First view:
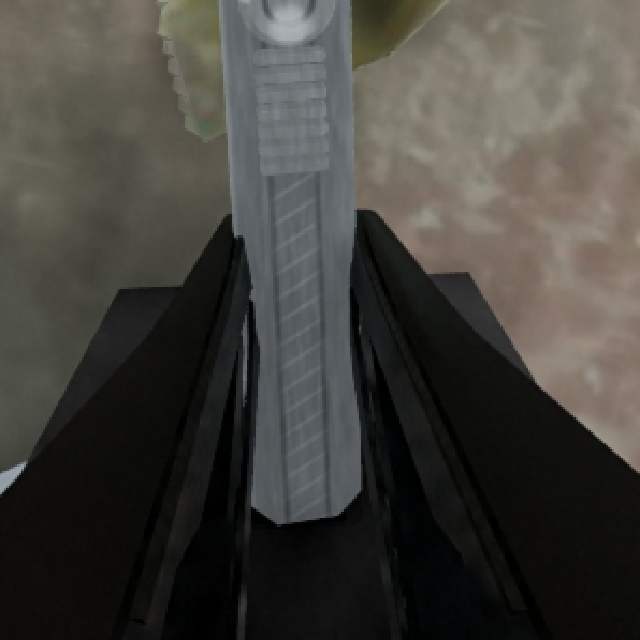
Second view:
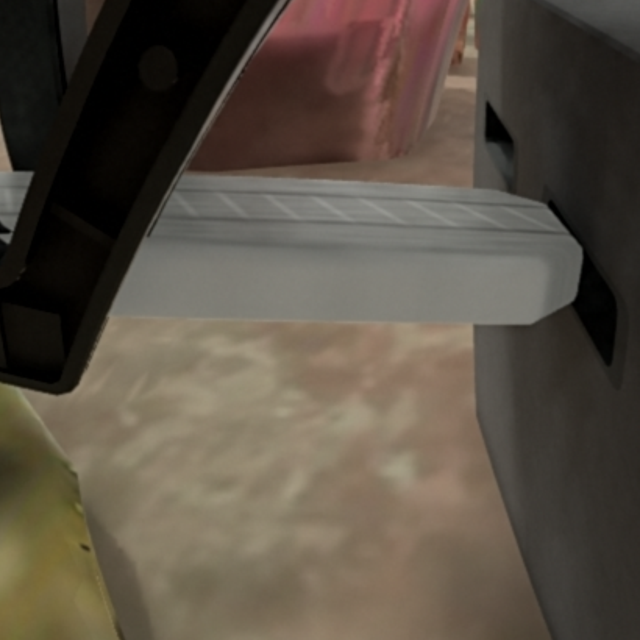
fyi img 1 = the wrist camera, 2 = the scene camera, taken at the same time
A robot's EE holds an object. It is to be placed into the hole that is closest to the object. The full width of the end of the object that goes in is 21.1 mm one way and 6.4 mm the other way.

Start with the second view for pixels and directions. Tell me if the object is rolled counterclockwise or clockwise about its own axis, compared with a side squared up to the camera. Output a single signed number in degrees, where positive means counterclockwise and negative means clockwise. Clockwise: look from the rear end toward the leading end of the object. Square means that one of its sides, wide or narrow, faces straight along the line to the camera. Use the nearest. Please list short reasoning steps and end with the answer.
Across its leading end, its midline runs from (557, 281) to (567, 220)
Square to the camera, that would run from (561, 284) to (564, 219)
So it's rolled about 20° clockwise
Answer: -20
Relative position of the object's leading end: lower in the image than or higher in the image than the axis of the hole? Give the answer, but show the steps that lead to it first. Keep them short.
Leading end at (562, 251), hole at (575, 274)
Gap along the axis ≈ 0.6 mm
Pushed straight in, it lands at (567, 251)
Its miss has a component of 24.2 px up in the image
Scale that way ≈ 10.36 px/mm
Offset = 24.2 / 10.36 = 2.3 mm
Answer: higher
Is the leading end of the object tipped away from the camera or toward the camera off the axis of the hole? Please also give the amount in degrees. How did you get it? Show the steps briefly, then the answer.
If it were straight, the object would be seen about 74° from end-on
It's seen about 72° from end-on
Its rear end leans 74 - 72 = 2° toward the camera, so its leading end points away from the camera
Answer: 2 degrees away
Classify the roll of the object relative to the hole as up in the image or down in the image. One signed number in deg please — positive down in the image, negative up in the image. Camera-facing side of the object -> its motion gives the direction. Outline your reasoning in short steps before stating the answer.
Across its leading end, its midline runs from (557, 281) to (567, 220)
Matched to the hole, that would run from (556, 280) to (568, 222)
So it's rolled about 6° up in the image
Answer: -6
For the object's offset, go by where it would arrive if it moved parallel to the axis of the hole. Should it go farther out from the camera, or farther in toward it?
Farther in toward the camera, 2.0 mm.
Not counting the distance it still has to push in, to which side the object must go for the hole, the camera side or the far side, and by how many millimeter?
To the camera side, 2.0 mm.
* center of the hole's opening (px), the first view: (291, 501)
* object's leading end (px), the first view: (305, 504)
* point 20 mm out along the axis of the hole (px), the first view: (285, 402)
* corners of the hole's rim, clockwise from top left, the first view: (236, 484), (345, 480), (350, 520), (232, 525)
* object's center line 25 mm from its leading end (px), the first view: (301, 392)
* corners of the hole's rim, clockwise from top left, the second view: (548, 194), (619, 302), (611, 374), (544, 255)
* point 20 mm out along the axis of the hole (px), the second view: (363, 294)
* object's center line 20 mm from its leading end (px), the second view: (355, 243)
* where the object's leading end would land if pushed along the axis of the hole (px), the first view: (306, 507)
